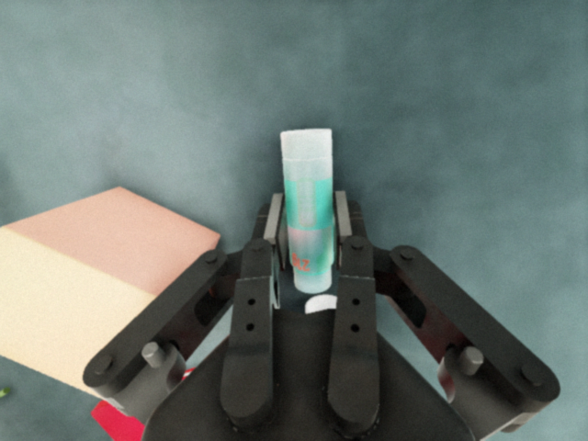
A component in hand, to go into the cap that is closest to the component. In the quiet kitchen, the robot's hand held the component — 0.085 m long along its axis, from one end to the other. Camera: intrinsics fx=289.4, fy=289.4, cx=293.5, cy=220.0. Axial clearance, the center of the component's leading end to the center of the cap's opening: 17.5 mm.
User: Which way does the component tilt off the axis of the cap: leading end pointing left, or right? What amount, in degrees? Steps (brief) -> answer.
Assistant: Leading end at (312, 283)
50 mm back along its center line: (309, 200)
If it were straight, that would be at (307, 200)
The difference has a component of 1.2 px right
At about 1.91 px/mm, that's 1.2 / 1.91 = 0.6 mm
Its back end leans asin(0.6 / 50) = 1° that way, so its leading end points left
Answer: 1° left

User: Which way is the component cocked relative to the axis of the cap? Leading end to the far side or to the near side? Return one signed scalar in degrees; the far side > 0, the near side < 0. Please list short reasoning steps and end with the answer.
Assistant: If it were straight, the component would be seen about 59° from end-on
It's seen about 57° from end-on
Its back end leans 59 - 57 = 2° to the near side, so its leading end points to the far side
Answer: 2

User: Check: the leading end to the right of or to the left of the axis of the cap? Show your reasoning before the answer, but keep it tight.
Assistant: Leading end at (312, 283), cap at (325, 305)
Gap along the axis ≈ 17.5 mm
Pushed straight in, it lands at (314, 308)
Its miss has a component of 10.9 px left
Scale that way ≈ 1.66 px/mm
Offset = 10.9 / 1.66 = 6.6 mm
Answer: left

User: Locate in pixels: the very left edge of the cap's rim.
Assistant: (307, 306)

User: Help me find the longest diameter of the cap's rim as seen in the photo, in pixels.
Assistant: 36

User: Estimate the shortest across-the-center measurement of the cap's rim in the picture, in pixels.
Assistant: 21

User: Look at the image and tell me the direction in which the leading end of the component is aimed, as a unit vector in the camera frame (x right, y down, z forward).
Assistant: [0.06, 0.94, 0.35]
